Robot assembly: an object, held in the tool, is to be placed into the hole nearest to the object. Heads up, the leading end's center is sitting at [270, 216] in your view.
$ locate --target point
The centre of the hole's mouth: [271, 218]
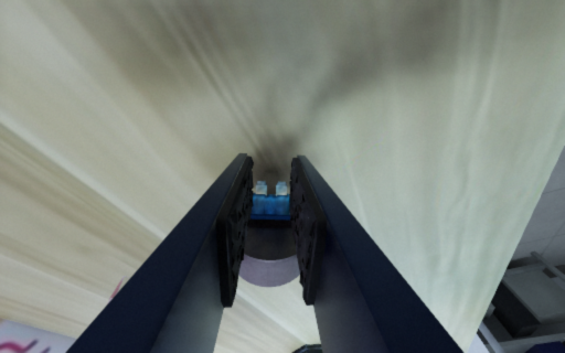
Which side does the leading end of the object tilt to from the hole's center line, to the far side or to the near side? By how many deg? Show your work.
If it were straight, the object would be seen about 43° from end-on
It's seen about 57° from end-on
Its rear end leans 57 - 43 = 14° to the far side, so its leading end points to the near side
Answer: Near side, 14°
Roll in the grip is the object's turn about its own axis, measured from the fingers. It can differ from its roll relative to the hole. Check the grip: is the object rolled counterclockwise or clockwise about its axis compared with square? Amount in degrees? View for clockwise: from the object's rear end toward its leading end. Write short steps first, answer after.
Across its leading end, its midline runs from [251, 216] to [289, 217]
Square in the fingers, that would run from [251, 216] to [289, 216]
So it's rolled about 1° clockwise
Answer: Clockwise, 1°
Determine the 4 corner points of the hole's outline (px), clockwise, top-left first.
[247, 210], [294, 211], [296, 228], [244, 227]
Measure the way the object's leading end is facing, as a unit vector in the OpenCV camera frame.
[-0.05, 0.93, 0.36]
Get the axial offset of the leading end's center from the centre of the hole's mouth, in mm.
1.7 mm
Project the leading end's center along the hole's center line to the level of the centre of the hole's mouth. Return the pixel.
[270, 219]
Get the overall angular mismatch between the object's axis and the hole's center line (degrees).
14°
